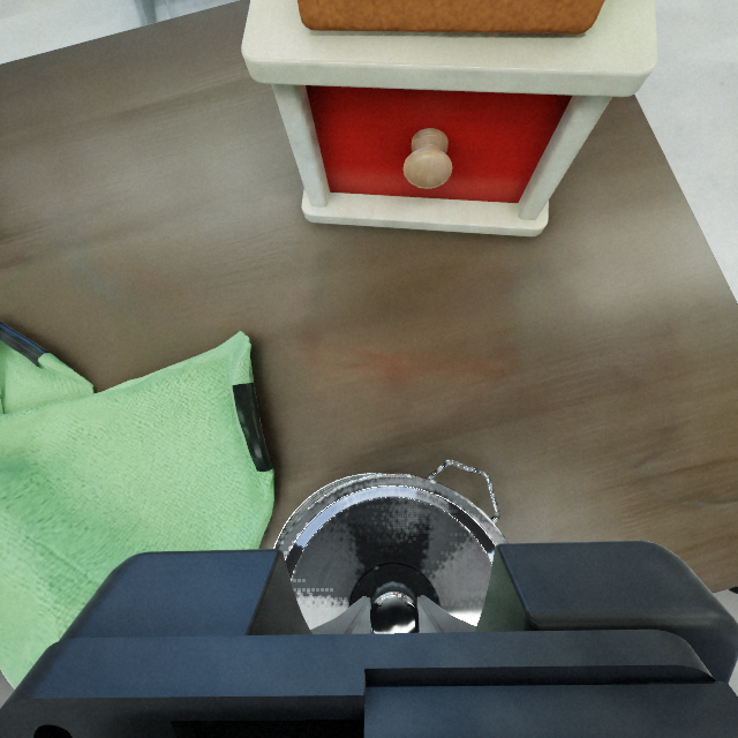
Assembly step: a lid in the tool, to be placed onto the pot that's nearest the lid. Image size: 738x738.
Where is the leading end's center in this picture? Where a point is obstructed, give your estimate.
(394, 612)
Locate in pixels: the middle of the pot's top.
(374, 586)
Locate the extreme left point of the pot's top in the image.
(265, 577)
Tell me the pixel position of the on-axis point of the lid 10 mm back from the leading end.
(394, 619)
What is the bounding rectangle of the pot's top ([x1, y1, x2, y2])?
[265, 473, 485, 714]
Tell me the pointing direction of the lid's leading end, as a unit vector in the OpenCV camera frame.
[0.05, 0.30, 0.95]
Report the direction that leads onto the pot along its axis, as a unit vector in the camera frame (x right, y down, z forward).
[0.05, 0.21, 0.98]
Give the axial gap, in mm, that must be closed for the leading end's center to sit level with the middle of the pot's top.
34.4 mm
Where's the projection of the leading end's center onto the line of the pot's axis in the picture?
(371, 616)
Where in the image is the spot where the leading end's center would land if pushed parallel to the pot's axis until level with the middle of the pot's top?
(393, 583)
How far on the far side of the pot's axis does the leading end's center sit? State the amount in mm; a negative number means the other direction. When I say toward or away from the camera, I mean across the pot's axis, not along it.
-2.0
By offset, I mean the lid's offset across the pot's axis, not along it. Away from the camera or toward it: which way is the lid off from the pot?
toward
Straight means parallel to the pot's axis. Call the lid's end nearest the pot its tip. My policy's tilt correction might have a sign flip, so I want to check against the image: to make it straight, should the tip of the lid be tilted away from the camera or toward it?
The tip should be tilted toward the camera.
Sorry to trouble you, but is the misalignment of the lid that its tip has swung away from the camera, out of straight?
Yes
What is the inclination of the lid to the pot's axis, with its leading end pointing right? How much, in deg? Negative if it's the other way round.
0
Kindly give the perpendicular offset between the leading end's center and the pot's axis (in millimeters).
8.5 mm
